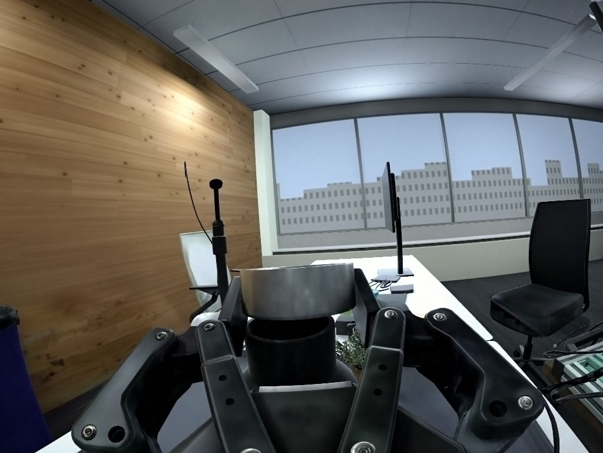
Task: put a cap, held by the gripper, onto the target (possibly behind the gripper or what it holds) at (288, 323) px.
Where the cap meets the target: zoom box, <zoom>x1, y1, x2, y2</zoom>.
<zoom>220, 240, 410, 430</zoom>
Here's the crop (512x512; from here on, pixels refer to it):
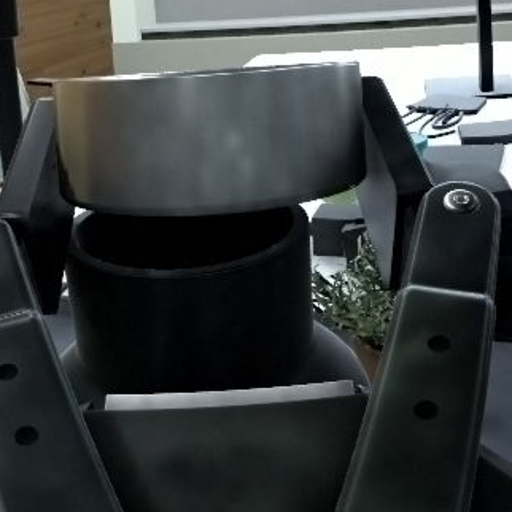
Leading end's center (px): (214, 189)
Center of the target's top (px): (184, 224)
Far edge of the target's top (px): (183, 185)
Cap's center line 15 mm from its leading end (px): (208, 109)
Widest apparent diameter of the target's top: 249 px
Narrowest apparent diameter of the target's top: 89 px
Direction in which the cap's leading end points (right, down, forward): [0.07, 0.99, -0.15]
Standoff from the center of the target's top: 8.7 mm
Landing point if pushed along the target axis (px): (217, 232)
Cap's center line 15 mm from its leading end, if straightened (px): (208, 111)
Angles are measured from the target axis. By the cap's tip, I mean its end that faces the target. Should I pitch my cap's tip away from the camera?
Yes.
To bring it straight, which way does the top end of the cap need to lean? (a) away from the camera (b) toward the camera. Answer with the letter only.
b
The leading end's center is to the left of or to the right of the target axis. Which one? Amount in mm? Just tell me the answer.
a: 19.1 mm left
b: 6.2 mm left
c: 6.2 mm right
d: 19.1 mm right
c
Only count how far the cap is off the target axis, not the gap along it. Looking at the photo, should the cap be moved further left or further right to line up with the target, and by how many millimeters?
Further left, 6.2 mm
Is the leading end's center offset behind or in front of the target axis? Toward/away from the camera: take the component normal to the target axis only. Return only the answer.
In front
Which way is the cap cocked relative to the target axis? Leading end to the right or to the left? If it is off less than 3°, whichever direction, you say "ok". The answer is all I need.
ok
